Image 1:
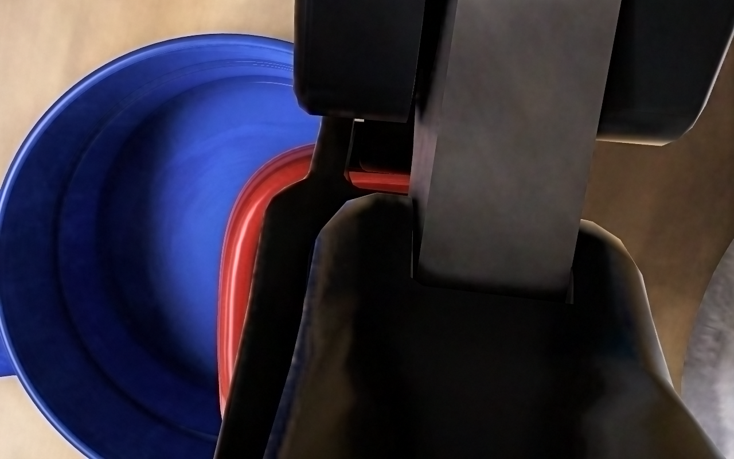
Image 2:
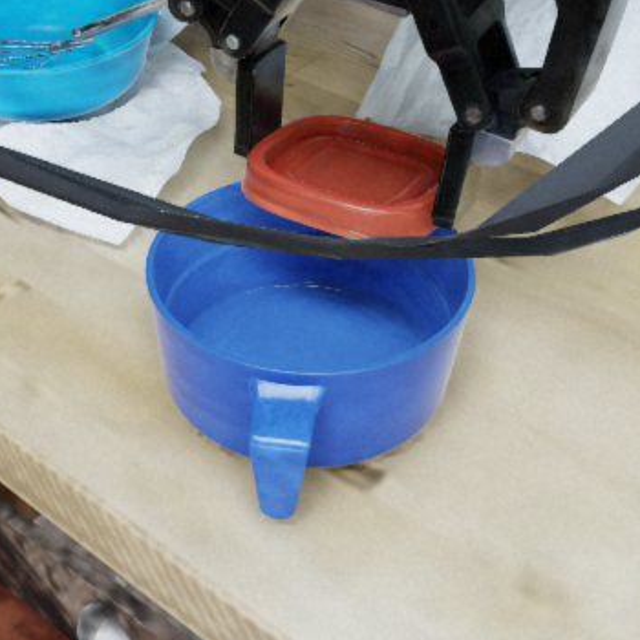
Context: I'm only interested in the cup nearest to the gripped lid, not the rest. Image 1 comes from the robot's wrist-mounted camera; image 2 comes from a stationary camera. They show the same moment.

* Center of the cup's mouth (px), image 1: (231,285)
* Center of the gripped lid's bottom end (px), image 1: (379,313)
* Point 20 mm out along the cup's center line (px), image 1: (213,312)
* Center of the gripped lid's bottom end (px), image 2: (354,190)
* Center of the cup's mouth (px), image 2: (308,262)
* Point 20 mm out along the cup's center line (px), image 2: (310,211)
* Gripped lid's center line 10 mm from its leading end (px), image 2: (358,164)
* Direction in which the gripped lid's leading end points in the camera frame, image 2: [-0.07, 0.83, 0.56]
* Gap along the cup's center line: 9 mm
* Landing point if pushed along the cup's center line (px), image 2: (352,212)
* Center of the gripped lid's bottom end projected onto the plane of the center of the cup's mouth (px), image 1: (379,300)

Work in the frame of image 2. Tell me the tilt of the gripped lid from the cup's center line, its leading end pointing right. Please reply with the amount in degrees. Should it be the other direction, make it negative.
-5

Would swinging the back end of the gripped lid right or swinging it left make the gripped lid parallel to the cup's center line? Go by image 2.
Left

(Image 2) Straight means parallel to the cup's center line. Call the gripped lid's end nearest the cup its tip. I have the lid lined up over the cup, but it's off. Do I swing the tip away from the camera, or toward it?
Away from the camera.

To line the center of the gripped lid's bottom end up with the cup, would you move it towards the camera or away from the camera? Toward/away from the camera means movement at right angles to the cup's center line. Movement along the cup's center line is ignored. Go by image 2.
Towards

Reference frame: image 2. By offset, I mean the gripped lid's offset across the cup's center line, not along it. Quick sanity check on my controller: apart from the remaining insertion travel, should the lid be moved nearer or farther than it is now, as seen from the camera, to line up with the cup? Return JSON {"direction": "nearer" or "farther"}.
{"direction": "nearer"}

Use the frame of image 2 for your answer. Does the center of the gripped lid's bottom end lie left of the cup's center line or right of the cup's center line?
Right
